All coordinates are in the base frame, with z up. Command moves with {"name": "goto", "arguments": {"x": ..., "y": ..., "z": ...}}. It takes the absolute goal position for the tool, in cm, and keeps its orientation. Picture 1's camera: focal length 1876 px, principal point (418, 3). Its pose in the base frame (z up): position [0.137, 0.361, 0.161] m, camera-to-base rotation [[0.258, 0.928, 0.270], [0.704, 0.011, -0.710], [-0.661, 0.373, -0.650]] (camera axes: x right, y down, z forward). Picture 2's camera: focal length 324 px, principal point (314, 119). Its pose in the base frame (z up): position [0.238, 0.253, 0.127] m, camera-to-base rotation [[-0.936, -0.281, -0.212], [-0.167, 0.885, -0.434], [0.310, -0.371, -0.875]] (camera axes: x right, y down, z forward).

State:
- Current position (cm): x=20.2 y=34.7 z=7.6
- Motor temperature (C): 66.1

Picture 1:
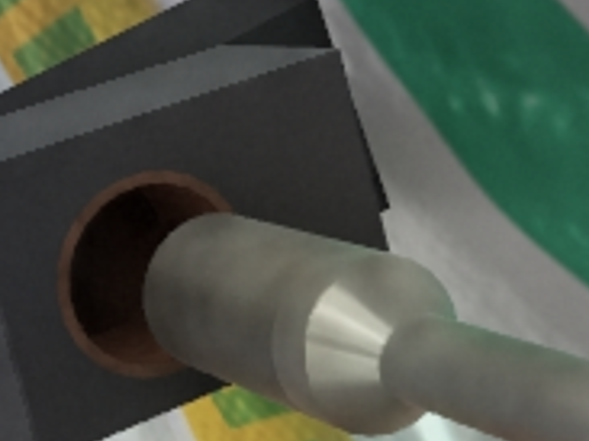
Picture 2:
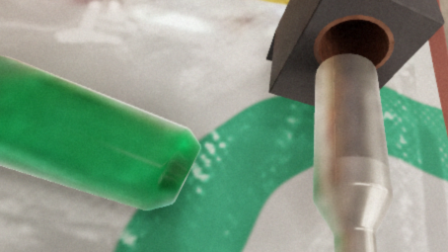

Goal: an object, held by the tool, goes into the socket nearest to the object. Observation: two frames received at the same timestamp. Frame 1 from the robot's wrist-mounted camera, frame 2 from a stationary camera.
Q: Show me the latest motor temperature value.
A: 66.1 C
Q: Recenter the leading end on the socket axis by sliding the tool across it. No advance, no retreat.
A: {"name": "goto", "arguments": {"x": 20.0, "y": 34.6, "z": 7.8}}
